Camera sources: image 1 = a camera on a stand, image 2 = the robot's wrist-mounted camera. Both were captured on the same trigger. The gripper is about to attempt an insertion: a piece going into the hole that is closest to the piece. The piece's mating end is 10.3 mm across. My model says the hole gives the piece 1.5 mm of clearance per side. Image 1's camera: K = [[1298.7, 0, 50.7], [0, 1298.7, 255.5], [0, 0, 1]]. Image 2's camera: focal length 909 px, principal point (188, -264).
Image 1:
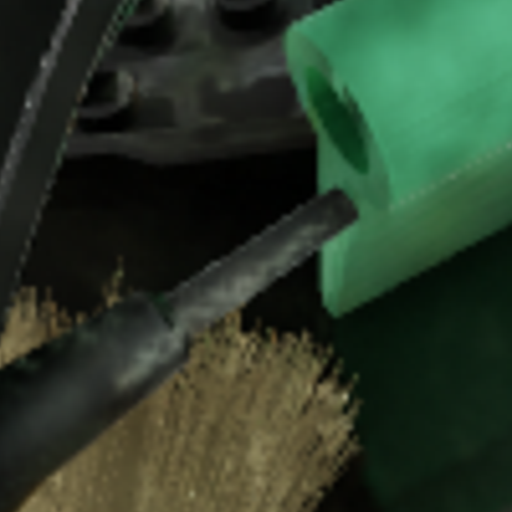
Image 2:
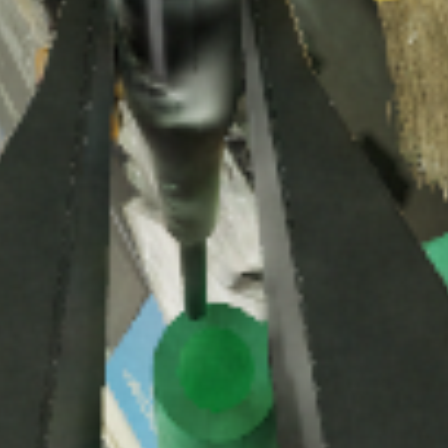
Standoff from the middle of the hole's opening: 3.8 mm
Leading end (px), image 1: (347, 202)
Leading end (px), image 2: (196, 308)
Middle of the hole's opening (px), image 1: (336, 120)
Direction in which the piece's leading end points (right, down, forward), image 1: [0.83, -0.56, 0.02]
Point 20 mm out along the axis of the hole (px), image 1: (171, 210)
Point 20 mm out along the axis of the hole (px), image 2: (215, 303)
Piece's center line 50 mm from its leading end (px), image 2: (183, 99)
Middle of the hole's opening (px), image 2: (216, 367)
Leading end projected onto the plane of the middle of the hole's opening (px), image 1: (379, 185)
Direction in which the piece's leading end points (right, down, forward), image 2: [0.04, 0.91, 0.41]
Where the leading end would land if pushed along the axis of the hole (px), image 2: (196, 319)

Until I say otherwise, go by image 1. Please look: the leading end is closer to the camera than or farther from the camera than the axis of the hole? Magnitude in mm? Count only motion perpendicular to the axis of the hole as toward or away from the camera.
Closer, 2.6 mm

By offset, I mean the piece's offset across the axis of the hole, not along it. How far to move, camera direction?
2.6 mm away from the camera.
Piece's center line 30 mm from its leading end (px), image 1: (110, 363)
